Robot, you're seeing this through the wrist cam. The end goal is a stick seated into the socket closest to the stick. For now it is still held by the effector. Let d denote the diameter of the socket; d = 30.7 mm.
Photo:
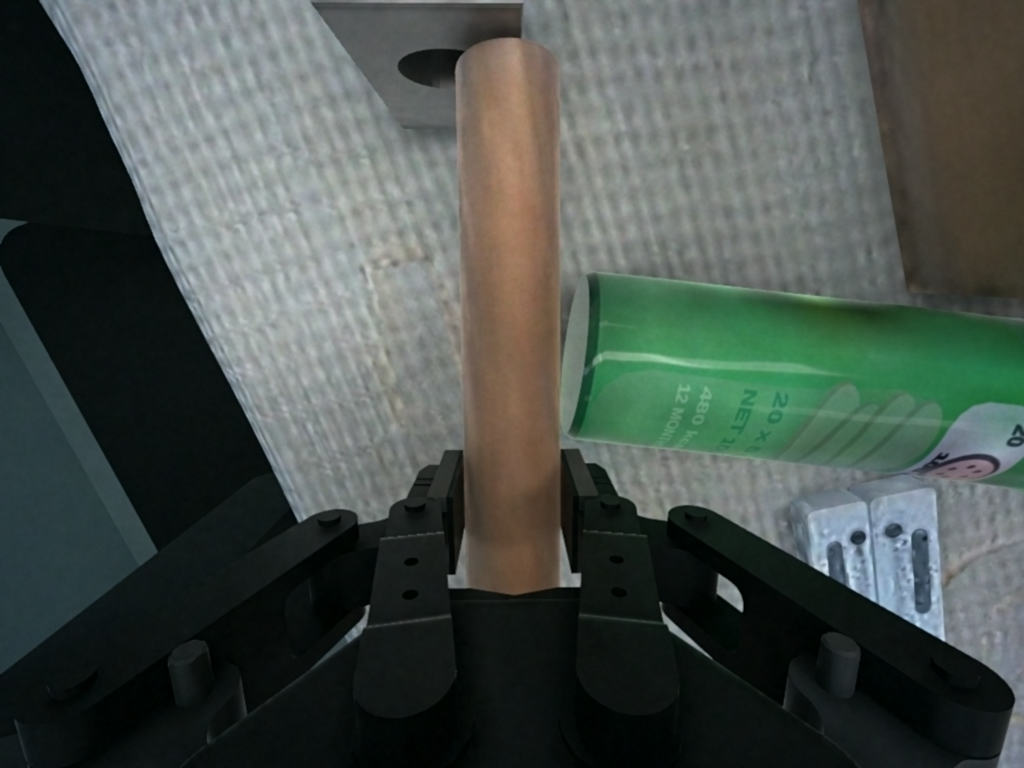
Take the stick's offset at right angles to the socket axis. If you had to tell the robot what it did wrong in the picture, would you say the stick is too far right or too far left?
I'd say it's too far right.

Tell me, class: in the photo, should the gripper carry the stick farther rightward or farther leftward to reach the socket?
It should carry it farther leftward.

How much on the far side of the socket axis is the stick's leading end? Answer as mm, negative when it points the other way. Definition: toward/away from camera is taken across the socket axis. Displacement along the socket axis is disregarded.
-13.4

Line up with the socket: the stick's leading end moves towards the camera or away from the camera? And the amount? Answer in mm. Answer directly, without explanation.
13.4 mm away

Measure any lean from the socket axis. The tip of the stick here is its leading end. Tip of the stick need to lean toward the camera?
Yes

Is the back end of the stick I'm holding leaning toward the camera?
Yes.

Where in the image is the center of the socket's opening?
(448, 70)

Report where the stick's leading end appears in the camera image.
(507, 65)

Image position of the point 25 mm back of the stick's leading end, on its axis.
(508, 156)

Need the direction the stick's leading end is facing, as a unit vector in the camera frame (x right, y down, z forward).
[-0.01, -1.00, -0.10]

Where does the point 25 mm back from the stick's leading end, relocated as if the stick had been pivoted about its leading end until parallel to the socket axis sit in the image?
(507, 159)

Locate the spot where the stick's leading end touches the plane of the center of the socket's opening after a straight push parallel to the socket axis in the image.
(507, 53)

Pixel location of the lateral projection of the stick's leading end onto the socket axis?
(448, 82)
